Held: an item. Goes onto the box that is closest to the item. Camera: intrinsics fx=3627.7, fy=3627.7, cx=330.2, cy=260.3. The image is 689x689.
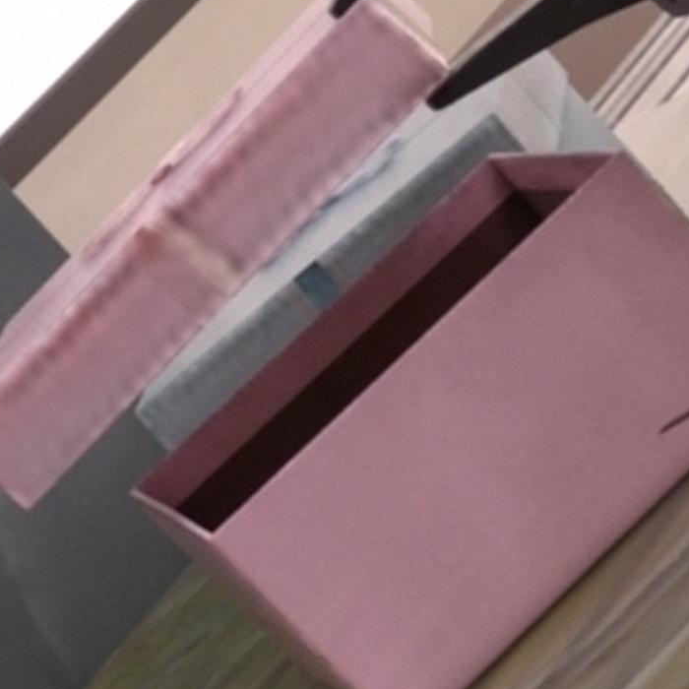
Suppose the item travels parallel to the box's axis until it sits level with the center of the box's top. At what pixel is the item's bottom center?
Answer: (343, 353)
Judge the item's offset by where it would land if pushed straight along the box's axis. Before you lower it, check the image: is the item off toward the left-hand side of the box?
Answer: Yes
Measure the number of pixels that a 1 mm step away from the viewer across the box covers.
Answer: 0.6
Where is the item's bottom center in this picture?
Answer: (246, 246)
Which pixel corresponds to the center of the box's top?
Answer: (359, 331)
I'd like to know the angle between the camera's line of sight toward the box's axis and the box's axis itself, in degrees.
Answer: 80
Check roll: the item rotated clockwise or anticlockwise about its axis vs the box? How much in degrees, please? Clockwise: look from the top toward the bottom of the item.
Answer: 14 deg clockwise
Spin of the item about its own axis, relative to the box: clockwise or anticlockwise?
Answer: Clockwise
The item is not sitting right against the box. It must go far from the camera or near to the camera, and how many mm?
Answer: Far from the camera, by 9.4 mm.
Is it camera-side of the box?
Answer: Yes.
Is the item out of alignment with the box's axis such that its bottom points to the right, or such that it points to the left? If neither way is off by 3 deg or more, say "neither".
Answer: Right
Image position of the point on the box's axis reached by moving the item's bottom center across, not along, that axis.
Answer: (263, 225)
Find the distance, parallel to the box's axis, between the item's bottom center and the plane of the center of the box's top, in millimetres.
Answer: 39.4 mm
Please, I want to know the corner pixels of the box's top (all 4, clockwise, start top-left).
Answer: (126, 493), (491, 150), (624, 147), (204, 544)
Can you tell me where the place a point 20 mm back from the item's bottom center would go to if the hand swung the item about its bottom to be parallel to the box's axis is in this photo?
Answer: (197, 192)
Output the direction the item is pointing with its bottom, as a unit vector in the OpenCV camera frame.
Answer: [0.72, 0.68, 0.10]
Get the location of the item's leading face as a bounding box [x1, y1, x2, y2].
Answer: [26, 15, 450, 513]
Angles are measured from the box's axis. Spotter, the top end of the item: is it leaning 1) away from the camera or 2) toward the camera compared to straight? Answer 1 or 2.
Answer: 1
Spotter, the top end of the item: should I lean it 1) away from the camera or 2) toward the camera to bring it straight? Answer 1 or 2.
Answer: 2
